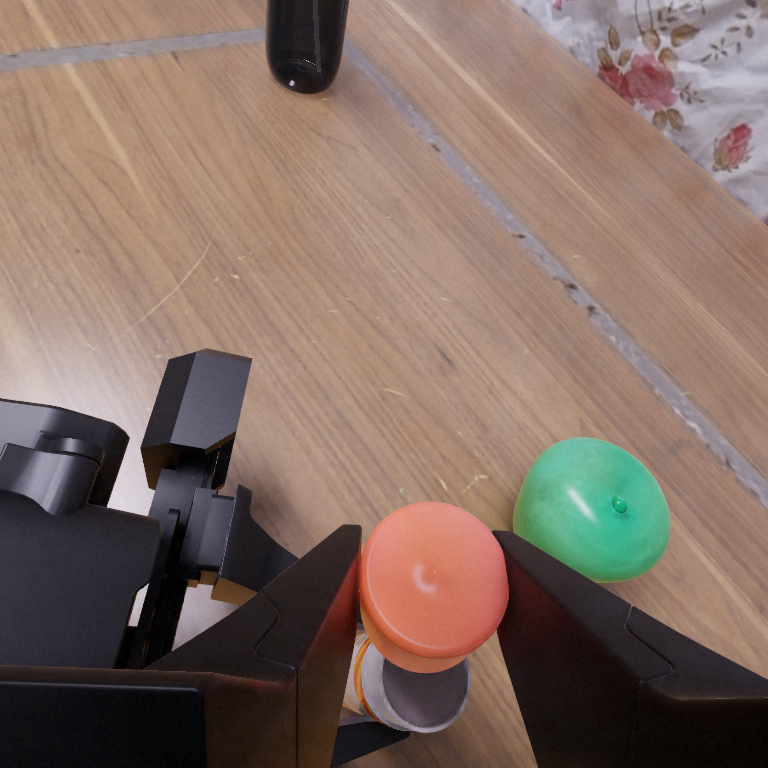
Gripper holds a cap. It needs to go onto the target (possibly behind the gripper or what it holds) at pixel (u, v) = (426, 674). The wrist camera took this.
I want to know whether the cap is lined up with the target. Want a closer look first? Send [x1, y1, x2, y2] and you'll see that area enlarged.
[190, 438, 520, 768]
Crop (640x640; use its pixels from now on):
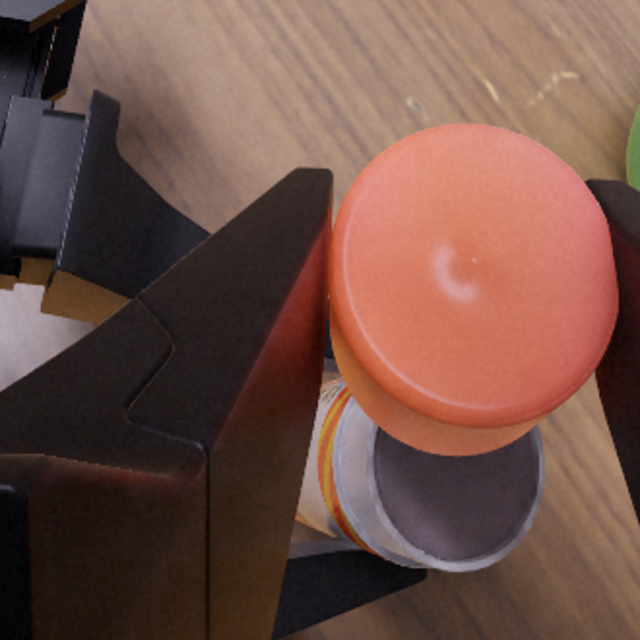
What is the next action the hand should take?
Swing the cap's rear end 6 degrees toward the bottom of the picture and 11 degrees further from the camera, pivoting on its leading end. Move the cap 15.3 mm toward the bottom of the picture and 6.9 mm further from the camera. Then guide it straight on.
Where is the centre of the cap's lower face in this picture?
(451, 316)
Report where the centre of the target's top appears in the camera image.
(457, 459)
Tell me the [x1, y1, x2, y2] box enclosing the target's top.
[366, 356, 546, 572]
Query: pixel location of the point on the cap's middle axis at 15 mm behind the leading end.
(464, 284)
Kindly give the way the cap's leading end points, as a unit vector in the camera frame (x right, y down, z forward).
[-0.02, 0.56, 0.83]
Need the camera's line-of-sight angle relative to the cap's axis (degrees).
12 degrees
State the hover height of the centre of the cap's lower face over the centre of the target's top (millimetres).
28.4 mm
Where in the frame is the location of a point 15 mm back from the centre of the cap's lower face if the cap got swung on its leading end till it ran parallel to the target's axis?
(495, 299)
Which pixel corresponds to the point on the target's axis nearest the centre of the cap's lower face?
(536, 463)
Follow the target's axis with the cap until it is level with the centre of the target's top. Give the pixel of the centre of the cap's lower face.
(391, 338)
